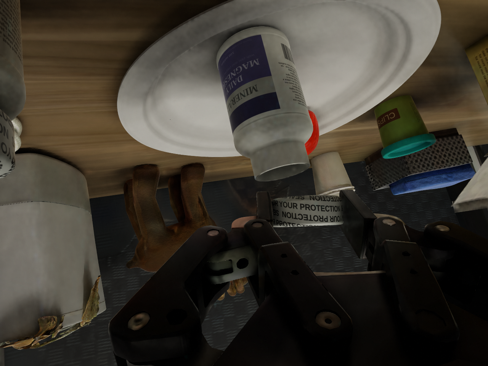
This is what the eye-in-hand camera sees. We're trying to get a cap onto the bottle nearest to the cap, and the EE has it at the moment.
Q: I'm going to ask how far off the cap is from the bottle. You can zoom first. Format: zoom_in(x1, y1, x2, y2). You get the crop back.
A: zoom_in(170, 110, 340, 280)
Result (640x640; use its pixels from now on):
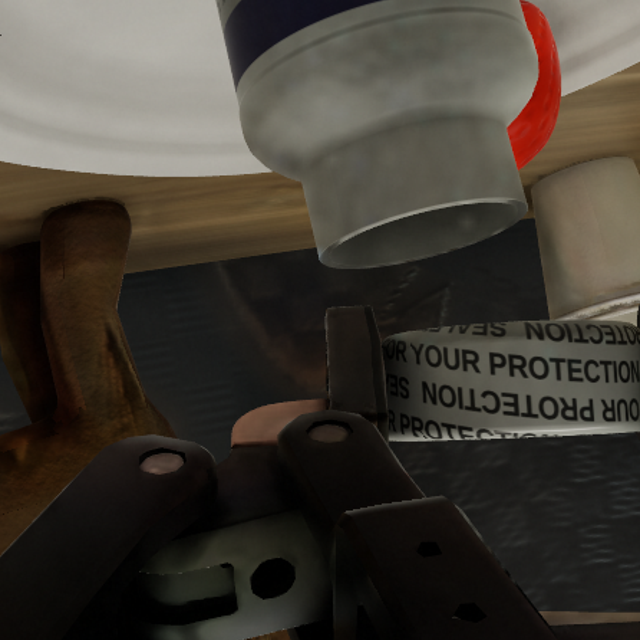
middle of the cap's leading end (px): (506, 332)
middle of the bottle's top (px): (423, 236)
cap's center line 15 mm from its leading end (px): (513, 434)
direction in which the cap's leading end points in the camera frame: [-0.04, -0.99, 0.14]
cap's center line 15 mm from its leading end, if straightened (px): (532, 431)
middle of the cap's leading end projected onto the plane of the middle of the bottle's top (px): (478, 227)
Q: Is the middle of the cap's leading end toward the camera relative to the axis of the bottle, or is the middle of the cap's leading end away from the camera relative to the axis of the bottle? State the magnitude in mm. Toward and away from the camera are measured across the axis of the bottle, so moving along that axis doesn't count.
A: away, 3.3 mm
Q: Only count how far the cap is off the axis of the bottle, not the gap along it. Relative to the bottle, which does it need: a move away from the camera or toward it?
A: toward
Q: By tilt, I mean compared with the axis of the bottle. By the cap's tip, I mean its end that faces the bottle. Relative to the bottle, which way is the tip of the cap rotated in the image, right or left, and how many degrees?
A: Right, 10 degrees
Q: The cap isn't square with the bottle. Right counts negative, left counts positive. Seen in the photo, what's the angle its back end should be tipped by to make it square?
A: -10°
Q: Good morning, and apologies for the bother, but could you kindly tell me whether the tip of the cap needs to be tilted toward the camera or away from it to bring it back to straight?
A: Away
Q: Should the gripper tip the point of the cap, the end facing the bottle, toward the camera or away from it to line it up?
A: Away from it
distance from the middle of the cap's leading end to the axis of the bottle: 9.0 mm
